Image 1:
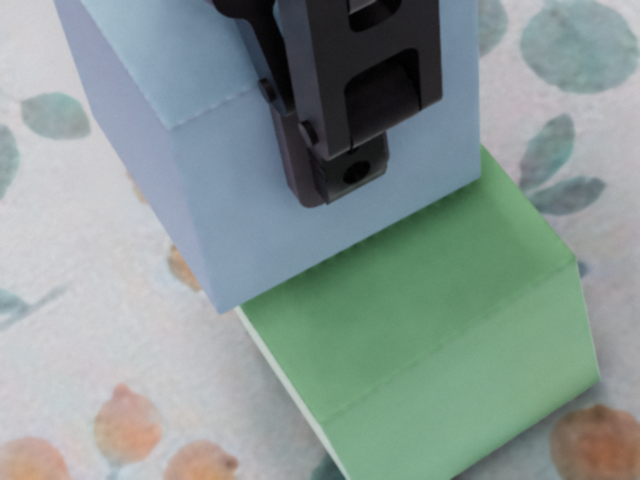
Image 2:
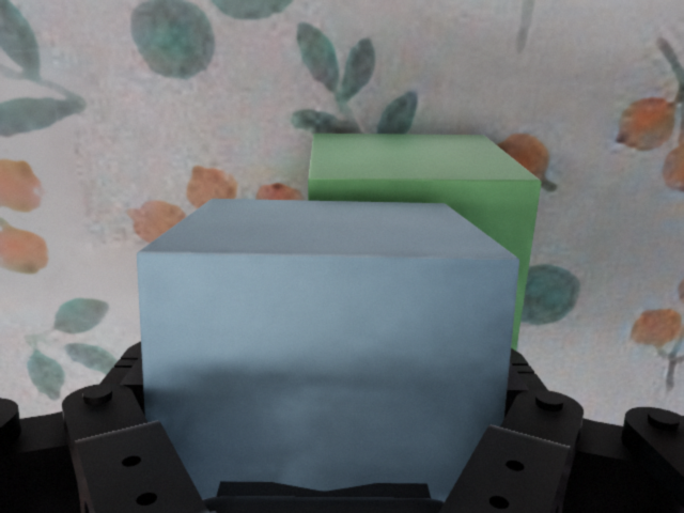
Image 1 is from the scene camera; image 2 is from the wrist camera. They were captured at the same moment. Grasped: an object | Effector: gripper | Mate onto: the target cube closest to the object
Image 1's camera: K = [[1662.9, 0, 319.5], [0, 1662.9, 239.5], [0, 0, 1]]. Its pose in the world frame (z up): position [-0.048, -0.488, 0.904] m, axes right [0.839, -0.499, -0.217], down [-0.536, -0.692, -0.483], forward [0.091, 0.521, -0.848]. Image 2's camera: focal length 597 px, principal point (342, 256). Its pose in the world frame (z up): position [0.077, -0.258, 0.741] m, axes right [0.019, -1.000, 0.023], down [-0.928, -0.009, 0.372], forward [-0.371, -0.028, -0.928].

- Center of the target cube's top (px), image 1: (368, 232)
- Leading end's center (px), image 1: (281, 146)
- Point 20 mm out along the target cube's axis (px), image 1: (351, 189)
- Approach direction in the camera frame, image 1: [0.22, 0.48, 0.85]
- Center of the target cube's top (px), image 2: (417, 286)
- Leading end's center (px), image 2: (326, 313)
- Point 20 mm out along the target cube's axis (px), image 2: (427, 316)
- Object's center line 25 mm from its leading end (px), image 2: (326, 344)
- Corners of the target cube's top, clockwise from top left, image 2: (306, 176), (543, 179), (513, 381), (306, 381)
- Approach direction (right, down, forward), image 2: [-0.02, -0.37, 0.93]
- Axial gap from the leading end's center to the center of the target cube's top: 7.9 mm
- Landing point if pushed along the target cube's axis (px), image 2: (326, 301)
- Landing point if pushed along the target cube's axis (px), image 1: (289, 163)
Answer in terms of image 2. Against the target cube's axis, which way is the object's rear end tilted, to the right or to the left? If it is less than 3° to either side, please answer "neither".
neither
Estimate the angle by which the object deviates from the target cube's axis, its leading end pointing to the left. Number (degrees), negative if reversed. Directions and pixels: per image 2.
1
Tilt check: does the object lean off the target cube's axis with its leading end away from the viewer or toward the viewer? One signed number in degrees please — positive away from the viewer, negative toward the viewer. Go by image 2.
8
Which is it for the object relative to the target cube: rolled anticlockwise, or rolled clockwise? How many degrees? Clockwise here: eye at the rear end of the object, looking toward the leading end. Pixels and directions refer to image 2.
1° clockwise
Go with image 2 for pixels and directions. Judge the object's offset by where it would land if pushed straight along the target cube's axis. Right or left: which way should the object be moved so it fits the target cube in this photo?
right
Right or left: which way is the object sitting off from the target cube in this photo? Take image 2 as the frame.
left
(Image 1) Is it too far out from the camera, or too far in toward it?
Too far out from the camera, 27.3 mm.
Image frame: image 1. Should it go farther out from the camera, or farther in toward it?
Farther in toward the camera, 27.3 mm.
